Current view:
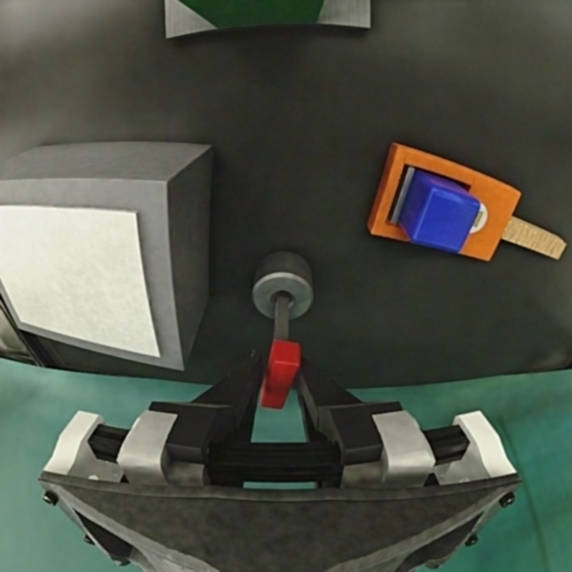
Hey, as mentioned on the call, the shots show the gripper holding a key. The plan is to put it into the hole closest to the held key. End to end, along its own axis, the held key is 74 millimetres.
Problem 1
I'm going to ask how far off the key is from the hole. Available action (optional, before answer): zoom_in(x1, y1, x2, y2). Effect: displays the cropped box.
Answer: zoom_in(240, 260, 340, 360)
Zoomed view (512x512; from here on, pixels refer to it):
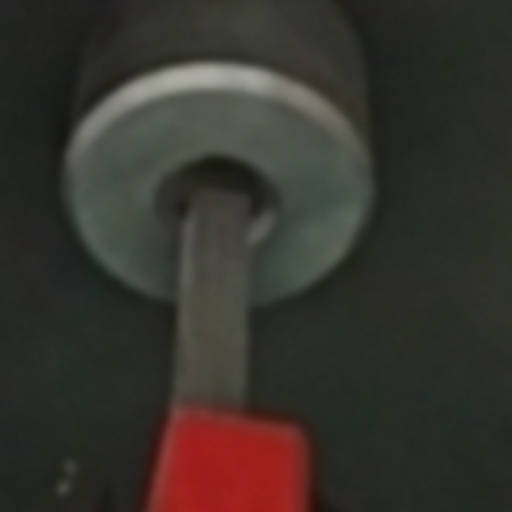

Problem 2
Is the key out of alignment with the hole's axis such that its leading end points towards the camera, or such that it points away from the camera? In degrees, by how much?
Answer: away, 0.9 degrees

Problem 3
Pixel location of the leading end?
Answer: (218, 209)

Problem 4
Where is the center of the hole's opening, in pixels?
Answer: (216, 204)

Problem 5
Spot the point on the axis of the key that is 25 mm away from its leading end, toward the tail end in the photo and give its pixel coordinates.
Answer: (211, 336)

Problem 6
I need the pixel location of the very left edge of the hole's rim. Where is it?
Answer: (157, 201)

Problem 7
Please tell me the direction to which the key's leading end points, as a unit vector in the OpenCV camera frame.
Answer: [0.02, -0.60, 0.80]

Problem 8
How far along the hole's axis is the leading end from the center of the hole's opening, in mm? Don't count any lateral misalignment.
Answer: 1.0 mm

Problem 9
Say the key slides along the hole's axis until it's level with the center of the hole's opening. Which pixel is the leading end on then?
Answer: (218, 205)

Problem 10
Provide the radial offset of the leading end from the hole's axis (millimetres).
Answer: 0.3 mm
